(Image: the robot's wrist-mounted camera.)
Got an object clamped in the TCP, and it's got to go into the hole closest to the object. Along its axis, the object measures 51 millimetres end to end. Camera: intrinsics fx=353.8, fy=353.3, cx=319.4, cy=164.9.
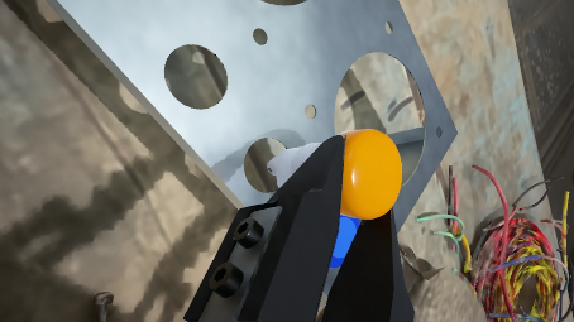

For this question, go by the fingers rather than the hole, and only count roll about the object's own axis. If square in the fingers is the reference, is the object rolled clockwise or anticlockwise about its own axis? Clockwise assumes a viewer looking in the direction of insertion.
clockwise
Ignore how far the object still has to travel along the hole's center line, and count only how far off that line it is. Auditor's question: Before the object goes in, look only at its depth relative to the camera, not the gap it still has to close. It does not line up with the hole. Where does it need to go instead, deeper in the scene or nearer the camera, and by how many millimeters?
Nearer the camera, 5.8 mm
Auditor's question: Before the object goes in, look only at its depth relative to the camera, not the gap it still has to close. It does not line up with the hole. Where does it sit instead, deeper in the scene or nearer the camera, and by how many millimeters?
Deeper in the scene, 5.8 mm
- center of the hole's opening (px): [268, 165]
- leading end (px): [281, 170]
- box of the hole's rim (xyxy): [243, 137, 291, 193]
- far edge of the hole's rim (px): [291, 166]
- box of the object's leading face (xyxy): [263, 148, 299, 193]
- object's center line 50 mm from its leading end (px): [380, 174]
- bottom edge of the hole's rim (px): [267, 193]
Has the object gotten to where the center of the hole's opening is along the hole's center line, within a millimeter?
yes
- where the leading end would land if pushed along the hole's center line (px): [281, 170]
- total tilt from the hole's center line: 1 degree
